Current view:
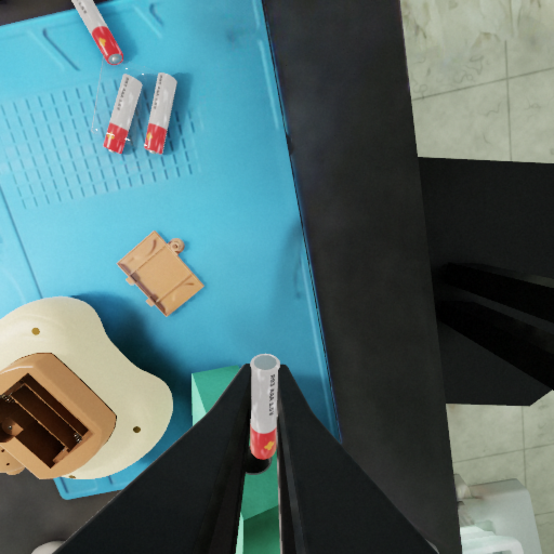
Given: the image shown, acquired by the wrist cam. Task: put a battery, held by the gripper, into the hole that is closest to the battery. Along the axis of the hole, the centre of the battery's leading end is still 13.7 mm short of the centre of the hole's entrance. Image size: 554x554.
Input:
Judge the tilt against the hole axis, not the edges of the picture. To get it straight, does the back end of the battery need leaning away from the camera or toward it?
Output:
Away from the camera
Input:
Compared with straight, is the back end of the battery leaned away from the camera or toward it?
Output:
Toward the camera
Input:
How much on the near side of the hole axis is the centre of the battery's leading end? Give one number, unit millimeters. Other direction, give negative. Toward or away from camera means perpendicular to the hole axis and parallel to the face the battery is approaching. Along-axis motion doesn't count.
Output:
9.5
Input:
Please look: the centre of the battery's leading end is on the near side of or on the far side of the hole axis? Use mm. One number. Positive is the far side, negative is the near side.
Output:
-9.5
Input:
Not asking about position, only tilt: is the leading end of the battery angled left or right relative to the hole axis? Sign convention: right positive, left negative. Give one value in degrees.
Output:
1
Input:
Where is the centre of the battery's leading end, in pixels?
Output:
x=263, y=449
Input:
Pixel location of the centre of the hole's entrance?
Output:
x=253, y=459
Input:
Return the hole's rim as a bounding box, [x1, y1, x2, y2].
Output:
[237, 446, 270, 473]
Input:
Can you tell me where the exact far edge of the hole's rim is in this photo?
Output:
x=254, y=446
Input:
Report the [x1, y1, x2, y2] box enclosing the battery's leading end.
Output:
[250, 438, 275, 461]
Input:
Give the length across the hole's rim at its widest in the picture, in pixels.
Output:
33
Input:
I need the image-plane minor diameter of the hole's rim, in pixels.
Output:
27
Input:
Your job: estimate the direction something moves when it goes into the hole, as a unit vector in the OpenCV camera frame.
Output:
[-0.04, 0.98, 0.20]
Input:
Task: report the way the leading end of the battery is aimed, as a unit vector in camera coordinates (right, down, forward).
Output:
[-0.03, 0.93, 0.38]
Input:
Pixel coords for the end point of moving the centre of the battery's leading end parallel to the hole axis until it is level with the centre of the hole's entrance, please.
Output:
x=262, y=477
